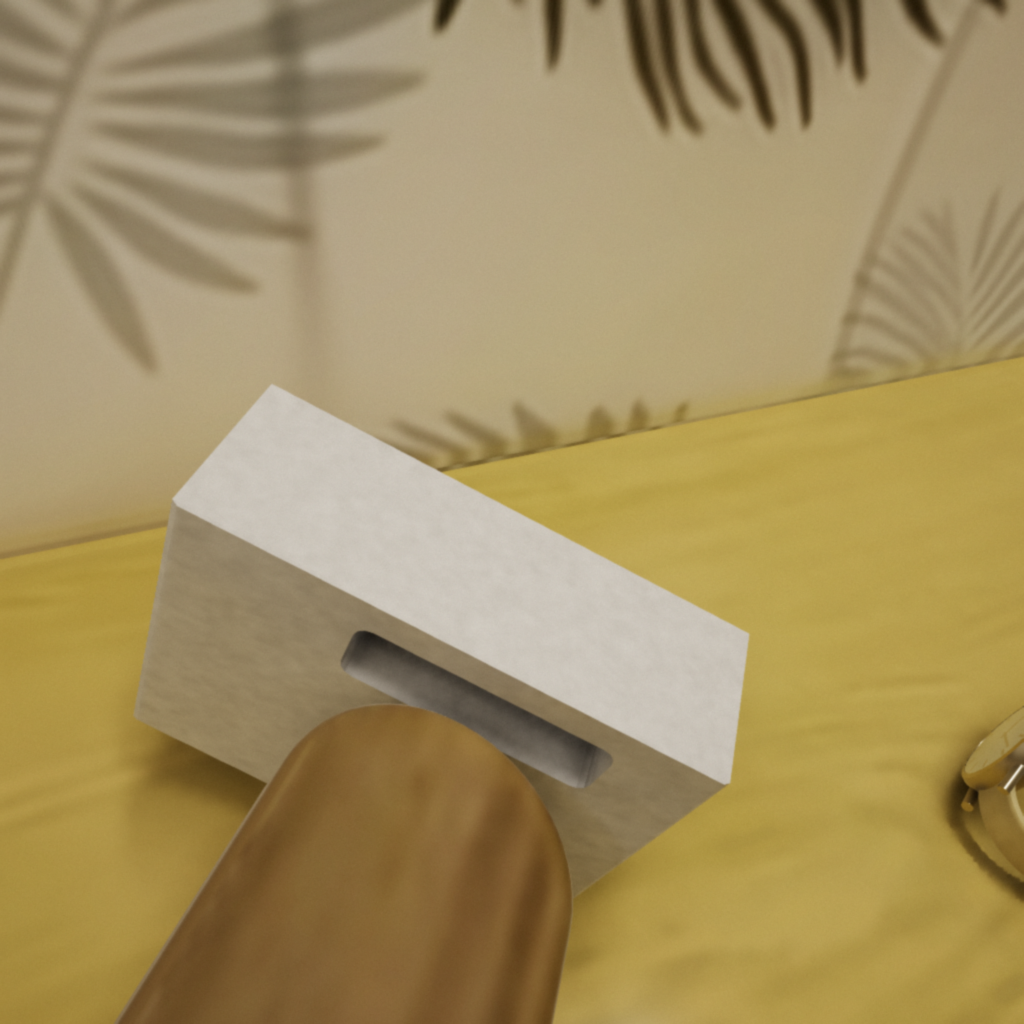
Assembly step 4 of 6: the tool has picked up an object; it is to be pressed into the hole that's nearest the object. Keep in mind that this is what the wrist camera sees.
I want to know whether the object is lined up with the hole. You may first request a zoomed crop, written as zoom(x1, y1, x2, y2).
zoom(150, 394, 780, 1024)
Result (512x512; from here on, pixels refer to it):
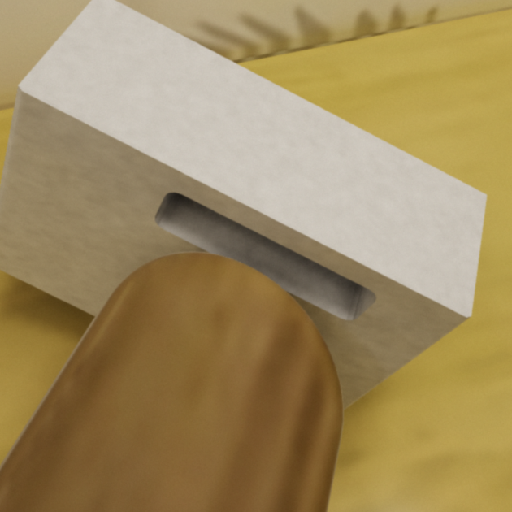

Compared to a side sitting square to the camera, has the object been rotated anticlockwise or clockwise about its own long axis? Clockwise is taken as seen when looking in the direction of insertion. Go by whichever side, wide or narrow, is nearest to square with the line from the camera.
Clockwise

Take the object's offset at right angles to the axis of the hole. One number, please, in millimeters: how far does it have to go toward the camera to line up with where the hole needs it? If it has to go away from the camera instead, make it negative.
+1.9 mm

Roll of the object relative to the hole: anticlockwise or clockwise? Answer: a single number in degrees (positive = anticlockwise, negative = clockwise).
-6

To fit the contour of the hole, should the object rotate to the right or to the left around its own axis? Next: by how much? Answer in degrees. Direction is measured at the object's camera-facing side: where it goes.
Left, 6°

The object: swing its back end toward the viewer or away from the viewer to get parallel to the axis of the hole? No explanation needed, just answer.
Away

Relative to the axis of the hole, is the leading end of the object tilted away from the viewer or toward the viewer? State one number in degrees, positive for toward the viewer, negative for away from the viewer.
-14

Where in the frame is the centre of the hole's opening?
(264, 258)

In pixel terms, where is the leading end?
(252, 289)

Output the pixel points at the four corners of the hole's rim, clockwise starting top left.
(168, 187), (381, 295), (351, 323), (151, 223)

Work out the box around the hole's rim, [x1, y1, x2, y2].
[151, 187, 381, 323]

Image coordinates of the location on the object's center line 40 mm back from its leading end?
(187, 452)

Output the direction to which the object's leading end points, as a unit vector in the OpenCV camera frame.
[0.22, -0.45, 0.86]

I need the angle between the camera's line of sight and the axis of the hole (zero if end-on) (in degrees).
57°

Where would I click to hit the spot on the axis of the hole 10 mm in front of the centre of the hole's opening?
(249, 297)

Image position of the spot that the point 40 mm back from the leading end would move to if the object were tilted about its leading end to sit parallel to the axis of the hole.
(178, 479)

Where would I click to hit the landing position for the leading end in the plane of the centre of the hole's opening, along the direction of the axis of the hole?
(262, 263)
